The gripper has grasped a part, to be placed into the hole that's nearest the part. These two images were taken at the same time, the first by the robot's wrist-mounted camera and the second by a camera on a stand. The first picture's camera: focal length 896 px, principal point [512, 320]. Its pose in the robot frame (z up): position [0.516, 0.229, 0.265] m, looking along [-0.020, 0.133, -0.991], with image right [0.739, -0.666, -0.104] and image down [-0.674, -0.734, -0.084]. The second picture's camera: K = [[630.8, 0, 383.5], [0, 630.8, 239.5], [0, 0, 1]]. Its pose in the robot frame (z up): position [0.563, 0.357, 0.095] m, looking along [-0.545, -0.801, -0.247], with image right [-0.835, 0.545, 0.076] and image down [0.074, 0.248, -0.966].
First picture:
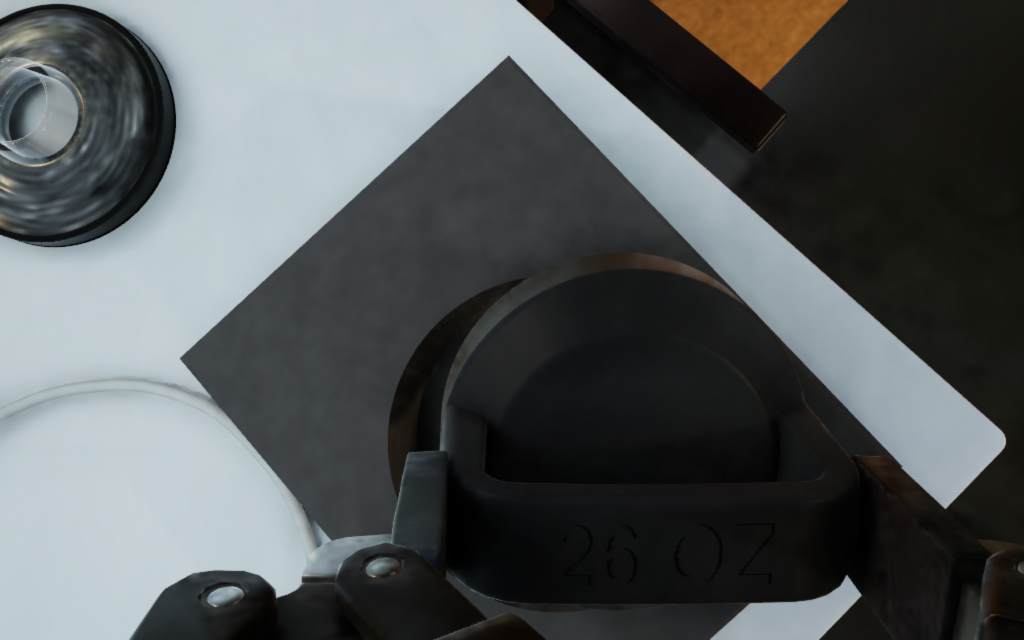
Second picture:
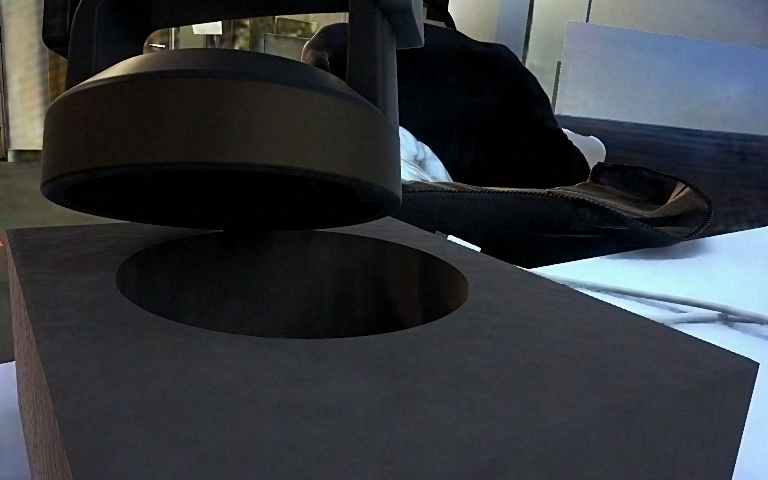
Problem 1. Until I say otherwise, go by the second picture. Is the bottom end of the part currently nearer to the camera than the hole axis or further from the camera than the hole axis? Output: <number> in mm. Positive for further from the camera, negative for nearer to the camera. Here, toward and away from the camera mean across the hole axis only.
-0.3

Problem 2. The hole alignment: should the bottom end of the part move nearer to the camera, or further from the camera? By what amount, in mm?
further, 0.3 mm

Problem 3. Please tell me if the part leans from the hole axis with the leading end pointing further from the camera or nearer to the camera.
nearer
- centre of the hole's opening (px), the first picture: [551, 441]
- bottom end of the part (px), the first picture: [614, 420]
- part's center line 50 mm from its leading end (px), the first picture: [658, 536]
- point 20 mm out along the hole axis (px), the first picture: [546, 446]
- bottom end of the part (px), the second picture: [231, 207]
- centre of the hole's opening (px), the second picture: [299, 270]
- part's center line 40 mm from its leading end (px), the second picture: [235, 37]
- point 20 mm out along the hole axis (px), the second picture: [302, 185]
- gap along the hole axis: 14.4 mm
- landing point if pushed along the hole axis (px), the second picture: [230, 269]
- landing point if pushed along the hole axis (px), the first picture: [613, 419]

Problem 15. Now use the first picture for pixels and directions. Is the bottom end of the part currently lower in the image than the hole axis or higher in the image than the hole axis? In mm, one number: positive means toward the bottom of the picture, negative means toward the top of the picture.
-5.3
